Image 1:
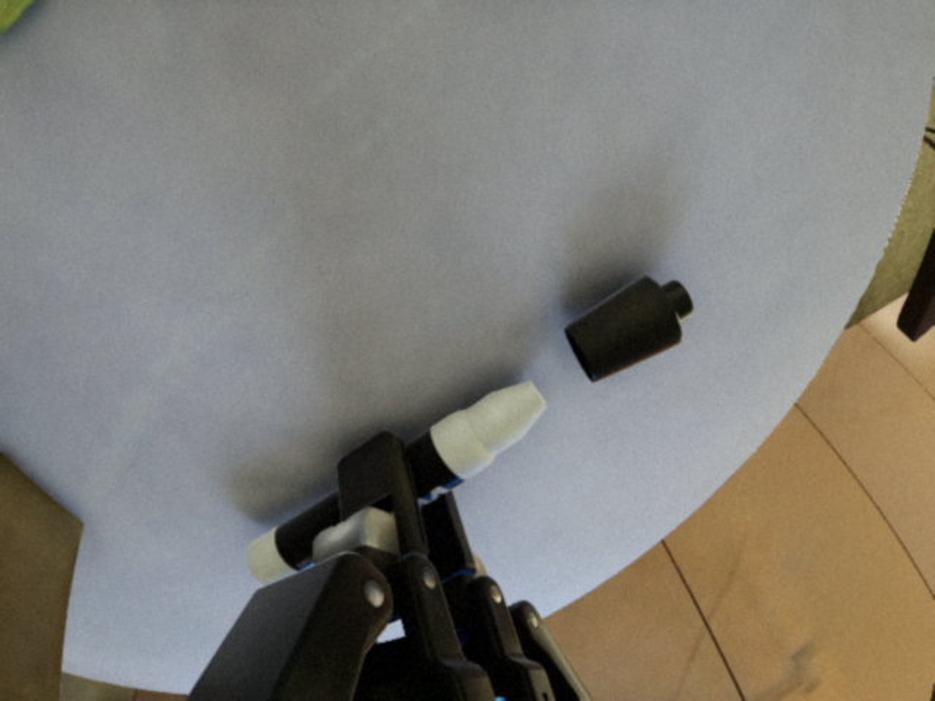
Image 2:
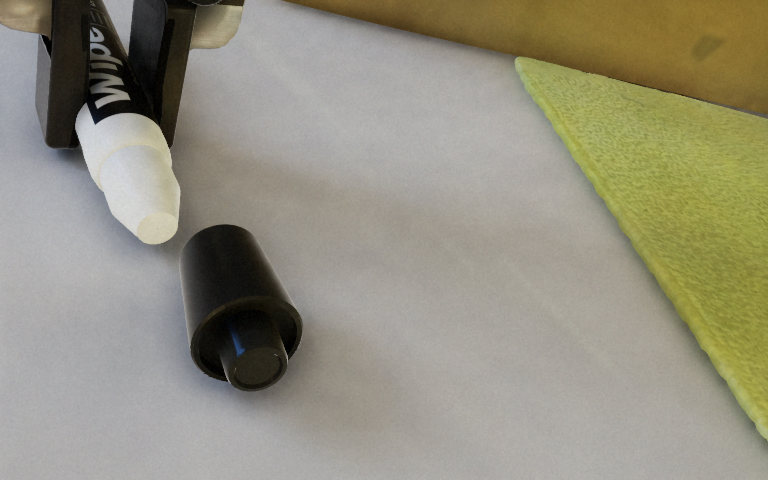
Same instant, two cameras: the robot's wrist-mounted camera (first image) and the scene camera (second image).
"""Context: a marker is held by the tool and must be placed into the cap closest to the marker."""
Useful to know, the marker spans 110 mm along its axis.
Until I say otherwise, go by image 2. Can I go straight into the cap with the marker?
No. Tilt the marker's rear end 4.7° right and 6.0° away from the camera, pivoting on its leading end. Move the marker 10 mm right and 1 mm away from the camera. Then guide it straight in.
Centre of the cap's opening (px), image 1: (579, 354)
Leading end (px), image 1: (538, 393)
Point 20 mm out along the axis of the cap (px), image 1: (505, 393)
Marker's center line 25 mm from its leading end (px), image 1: (460, 445)
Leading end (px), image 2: (157, 228)
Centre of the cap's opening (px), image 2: (220, 257)
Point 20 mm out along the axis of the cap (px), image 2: (200, 199)
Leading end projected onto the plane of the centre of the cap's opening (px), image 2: (167, 269)
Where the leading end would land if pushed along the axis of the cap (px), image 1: (583, 369)
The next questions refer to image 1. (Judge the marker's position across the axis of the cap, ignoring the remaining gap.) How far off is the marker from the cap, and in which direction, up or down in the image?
4 mm down
